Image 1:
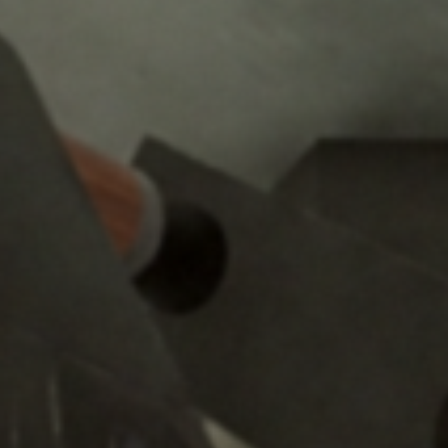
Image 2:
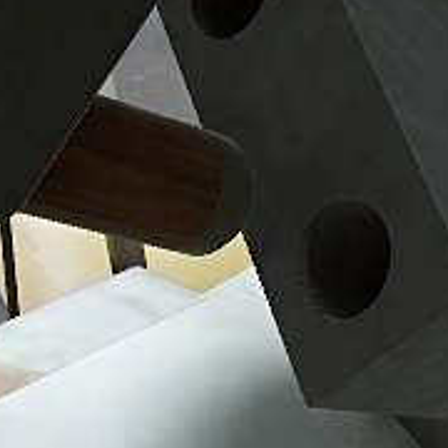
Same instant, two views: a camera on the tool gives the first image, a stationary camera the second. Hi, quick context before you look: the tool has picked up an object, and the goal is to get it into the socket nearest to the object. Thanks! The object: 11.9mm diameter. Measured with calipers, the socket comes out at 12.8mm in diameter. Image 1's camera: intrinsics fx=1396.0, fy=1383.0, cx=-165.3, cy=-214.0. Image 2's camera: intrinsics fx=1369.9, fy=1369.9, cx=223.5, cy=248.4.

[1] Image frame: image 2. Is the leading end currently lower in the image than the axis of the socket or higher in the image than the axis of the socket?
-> Higher
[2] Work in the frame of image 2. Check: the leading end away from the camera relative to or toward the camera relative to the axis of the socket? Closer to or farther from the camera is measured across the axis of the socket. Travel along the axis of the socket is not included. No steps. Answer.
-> Away
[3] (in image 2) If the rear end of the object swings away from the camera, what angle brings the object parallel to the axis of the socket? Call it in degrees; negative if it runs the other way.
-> 2
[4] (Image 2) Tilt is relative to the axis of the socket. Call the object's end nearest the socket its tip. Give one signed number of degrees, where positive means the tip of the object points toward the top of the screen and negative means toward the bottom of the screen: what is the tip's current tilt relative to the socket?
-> -2
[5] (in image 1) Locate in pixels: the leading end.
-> [122, 228]
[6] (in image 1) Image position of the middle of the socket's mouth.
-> [175, 257]
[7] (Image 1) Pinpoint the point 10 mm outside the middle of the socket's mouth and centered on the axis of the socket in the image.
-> [128, 229]
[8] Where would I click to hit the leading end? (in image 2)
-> [218, 199]
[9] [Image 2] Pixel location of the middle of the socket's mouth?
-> [341, 259]
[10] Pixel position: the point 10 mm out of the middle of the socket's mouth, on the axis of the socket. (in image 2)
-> [277, 245]
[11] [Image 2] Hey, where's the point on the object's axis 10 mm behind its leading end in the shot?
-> [145, 177]
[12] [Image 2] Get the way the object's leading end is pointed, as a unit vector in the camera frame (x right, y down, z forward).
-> [0.67, 0.17, 0.72]
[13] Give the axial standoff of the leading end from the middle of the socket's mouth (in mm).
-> 16.8 mm
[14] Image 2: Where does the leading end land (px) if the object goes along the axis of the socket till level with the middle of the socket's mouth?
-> [330, 224]
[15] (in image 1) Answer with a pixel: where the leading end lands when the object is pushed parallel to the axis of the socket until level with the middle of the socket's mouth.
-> [203, 276]
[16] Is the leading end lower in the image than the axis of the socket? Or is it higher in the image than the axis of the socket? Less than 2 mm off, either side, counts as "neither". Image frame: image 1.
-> neither
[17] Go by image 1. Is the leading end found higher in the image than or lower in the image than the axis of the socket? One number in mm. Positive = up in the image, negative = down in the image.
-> -0.2
